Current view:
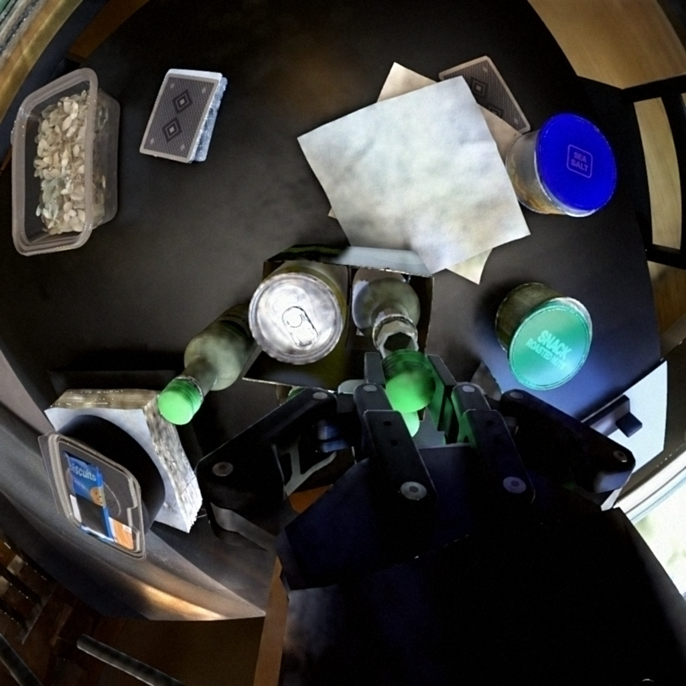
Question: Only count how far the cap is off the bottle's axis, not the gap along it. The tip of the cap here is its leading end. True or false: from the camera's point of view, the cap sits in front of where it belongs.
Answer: False
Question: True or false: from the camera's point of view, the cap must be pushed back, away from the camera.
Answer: False
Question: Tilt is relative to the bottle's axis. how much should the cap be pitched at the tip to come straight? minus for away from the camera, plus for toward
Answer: -11°
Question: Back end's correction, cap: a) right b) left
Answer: a
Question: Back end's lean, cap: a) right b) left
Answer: b
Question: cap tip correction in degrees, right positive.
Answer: -4
